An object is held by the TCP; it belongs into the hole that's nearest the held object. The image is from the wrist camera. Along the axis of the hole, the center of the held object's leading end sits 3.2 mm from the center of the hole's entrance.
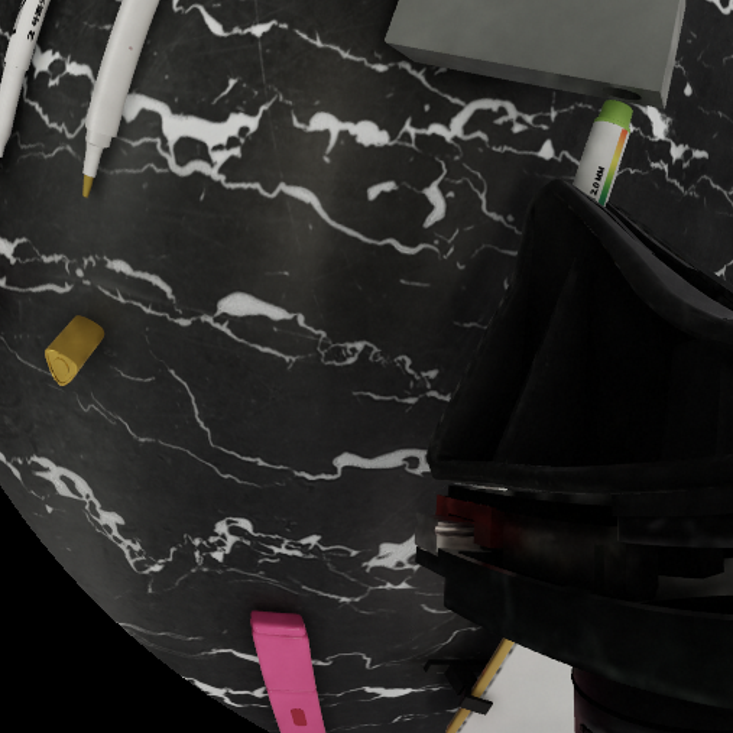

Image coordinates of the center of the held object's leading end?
[618, 106]

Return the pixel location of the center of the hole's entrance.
[621, 93]

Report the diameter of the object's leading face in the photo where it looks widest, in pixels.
30 px

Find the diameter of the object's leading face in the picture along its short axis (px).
11 px

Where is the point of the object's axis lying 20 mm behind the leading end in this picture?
[597, 169]

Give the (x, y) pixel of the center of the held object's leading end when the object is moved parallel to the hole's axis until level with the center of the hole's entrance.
[621, 96]

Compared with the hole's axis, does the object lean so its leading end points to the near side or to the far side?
far side

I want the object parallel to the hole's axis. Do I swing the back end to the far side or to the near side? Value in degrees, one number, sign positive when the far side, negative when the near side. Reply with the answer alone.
10

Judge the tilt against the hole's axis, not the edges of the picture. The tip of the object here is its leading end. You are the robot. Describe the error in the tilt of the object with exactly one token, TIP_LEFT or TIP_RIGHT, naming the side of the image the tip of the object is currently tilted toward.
TIP_RIGHT

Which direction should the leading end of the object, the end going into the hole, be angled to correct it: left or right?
left
